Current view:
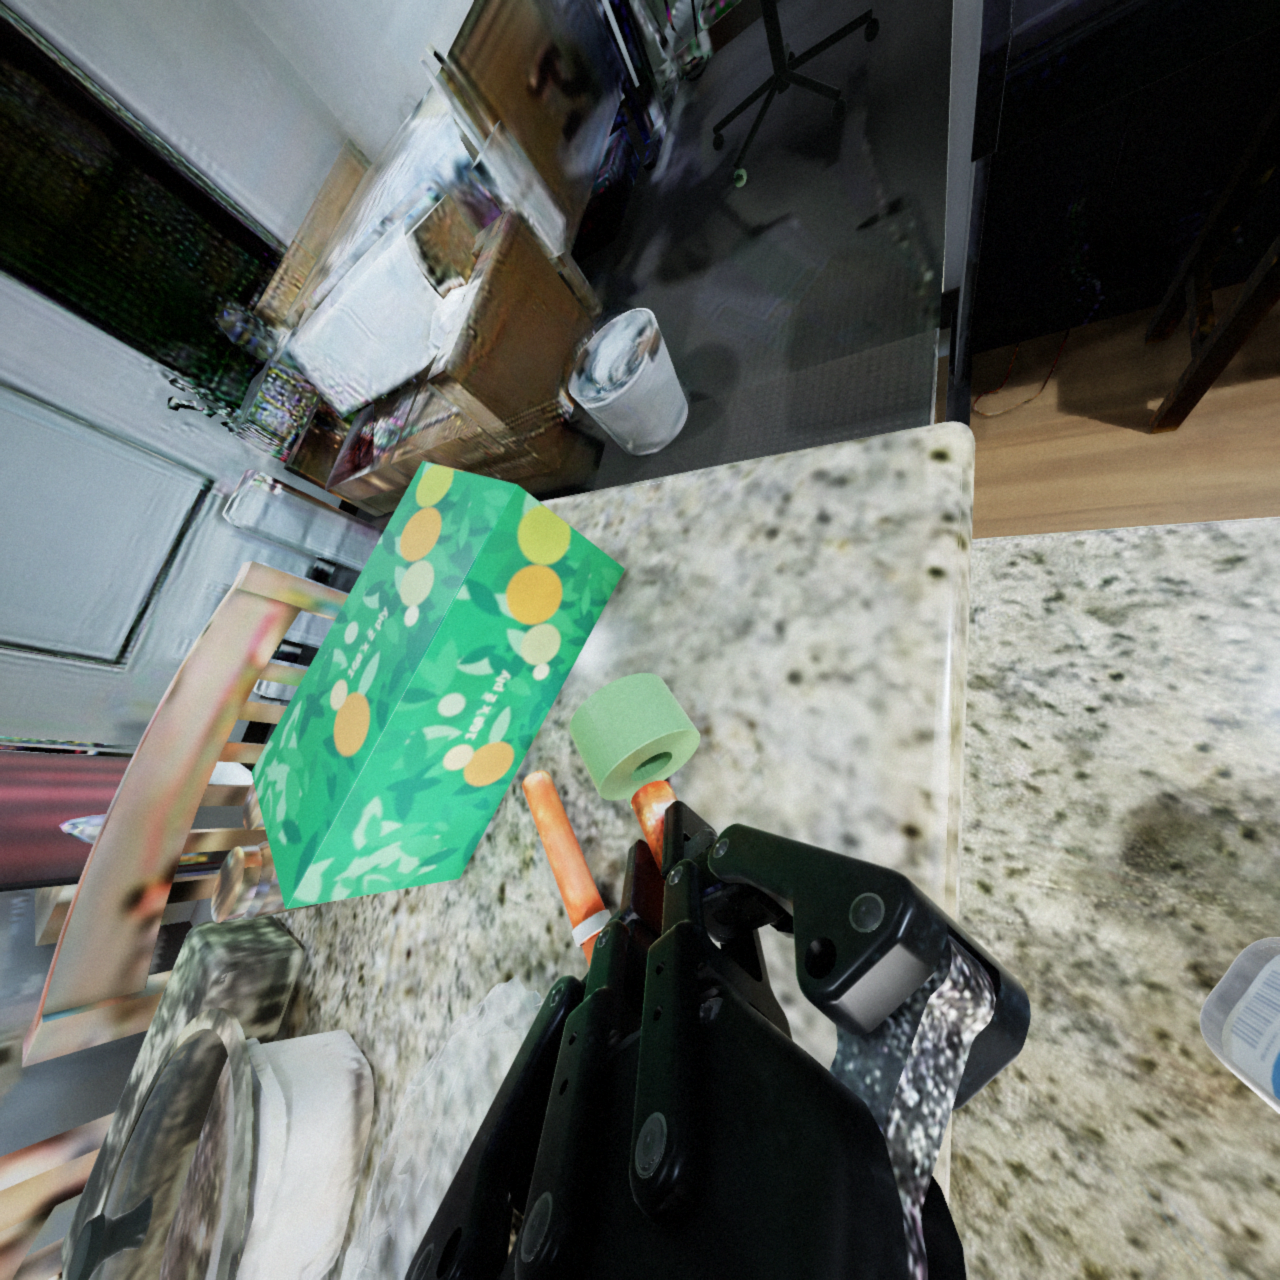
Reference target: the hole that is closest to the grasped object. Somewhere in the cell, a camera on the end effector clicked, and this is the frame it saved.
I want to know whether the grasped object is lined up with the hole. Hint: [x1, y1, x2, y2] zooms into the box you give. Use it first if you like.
[580, 730, 700, 850]
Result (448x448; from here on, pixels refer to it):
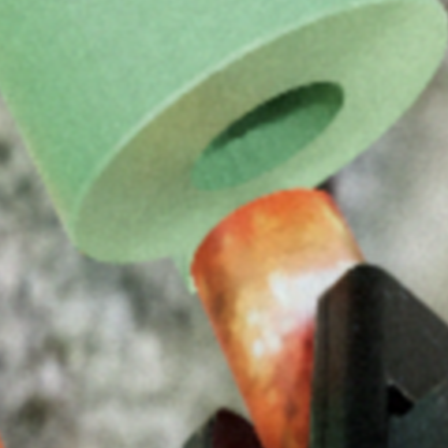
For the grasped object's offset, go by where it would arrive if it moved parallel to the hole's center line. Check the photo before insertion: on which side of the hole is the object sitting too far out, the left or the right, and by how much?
The left, 6 mm
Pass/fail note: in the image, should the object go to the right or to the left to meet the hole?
To the right
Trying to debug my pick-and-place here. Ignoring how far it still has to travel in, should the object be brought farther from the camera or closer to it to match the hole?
Closer
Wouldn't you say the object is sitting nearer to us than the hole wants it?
No
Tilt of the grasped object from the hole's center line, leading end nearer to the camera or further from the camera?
Further
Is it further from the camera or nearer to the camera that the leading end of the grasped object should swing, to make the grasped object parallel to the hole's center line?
Nearer
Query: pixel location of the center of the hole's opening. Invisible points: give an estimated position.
(268, 136)
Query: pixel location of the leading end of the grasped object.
(266, 244)
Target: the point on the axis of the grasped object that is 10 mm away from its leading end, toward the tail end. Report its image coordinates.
(301, 319)
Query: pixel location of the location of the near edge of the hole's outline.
(253, 107)
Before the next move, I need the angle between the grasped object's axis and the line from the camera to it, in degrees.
60°
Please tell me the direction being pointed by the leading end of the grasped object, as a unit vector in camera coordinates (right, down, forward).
[-0.37, -0.55, 0.75]
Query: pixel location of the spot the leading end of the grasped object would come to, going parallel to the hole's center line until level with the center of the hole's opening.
(227, 173)
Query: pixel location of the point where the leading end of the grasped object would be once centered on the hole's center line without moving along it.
(309, 207)
